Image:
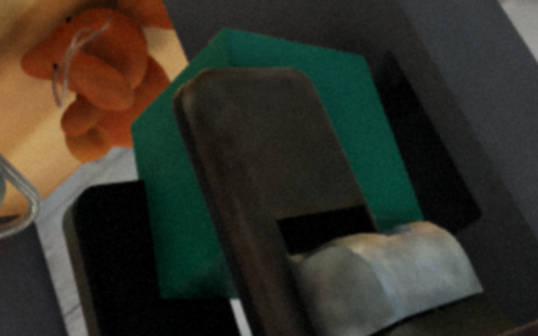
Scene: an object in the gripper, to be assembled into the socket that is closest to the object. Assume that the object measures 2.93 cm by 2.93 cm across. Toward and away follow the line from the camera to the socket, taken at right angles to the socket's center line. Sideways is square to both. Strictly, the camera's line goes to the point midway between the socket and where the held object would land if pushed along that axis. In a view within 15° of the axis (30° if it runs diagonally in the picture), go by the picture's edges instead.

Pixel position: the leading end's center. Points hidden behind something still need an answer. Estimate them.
[336, 175]
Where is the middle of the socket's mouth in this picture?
[374, 172]
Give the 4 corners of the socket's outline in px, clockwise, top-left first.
[286, 137], [389, 47], [483, 216], [359, 295]
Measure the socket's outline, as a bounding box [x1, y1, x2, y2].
[286, 47, 483, 295]
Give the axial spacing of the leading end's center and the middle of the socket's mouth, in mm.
9.0
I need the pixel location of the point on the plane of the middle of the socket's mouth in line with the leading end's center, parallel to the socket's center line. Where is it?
[371, 168]
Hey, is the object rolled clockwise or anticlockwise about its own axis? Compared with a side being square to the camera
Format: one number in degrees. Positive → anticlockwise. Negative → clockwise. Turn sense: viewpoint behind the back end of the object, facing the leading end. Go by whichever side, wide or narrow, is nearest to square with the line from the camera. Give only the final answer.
+31
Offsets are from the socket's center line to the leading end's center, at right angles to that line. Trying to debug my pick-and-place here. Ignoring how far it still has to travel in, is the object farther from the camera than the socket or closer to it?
Farther
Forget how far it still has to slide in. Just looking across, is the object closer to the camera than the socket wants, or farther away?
farther away
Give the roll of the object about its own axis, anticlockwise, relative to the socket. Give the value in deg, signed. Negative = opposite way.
0
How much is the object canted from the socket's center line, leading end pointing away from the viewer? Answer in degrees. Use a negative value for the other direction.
-3
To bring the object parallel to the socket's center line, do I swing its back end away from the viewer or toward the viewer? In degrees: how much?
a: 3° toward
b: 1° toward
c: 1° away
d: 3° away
a
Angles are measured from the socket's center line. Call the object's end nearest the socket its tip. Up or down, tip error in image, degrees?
Down 12°
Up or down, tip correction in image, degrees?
Up 12°
